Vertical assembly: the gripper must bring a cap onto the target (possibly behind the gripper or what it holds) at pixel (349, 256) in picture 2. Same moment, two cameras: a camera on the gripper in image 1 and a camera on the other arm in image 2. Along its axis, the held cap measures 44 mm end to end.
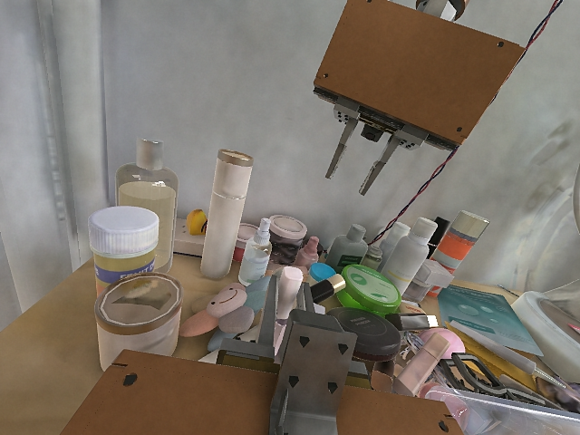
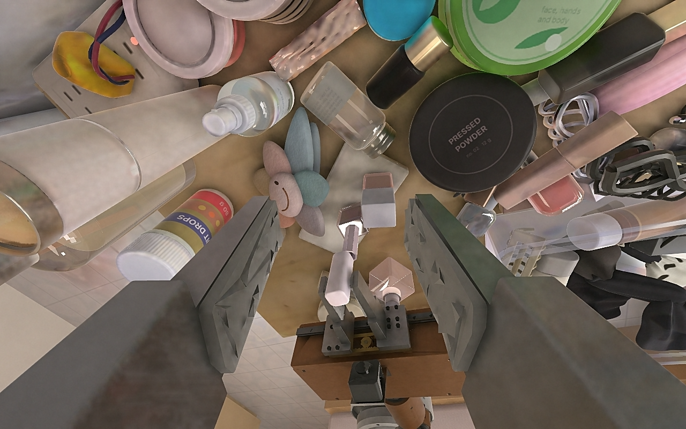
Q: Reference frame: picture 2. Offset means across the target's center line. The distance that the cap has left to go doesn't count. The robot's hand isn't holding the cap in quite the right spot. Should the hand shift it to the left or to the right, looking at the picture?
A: It should shift it to the right.
